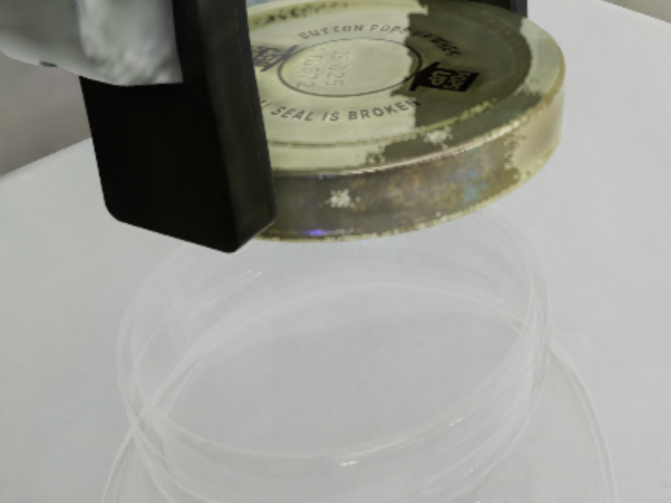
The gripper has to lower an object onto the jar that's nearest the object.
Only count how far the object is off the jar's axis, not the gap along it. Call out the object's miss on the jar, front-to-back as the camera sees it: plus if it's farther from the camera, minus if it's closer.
+20 mm
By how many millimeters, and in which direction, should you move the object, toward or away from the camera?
20 mm toward the camera
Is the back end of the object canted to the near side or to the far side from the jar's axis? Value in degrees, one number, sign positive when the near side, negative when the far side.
-4
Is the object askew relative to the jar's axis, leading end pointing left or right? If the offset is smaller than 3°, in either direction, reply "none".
none
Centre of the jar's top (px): (339, 291)
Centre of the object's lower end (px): (358, 123)
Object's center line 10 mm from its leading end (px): (353, 65)
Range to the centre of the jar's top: 14.7 cm
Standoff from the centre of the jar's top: 16 mm
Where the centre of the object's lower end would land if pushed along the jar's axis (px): (367, 203)
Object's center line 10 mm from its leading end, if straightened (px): (351, 67)
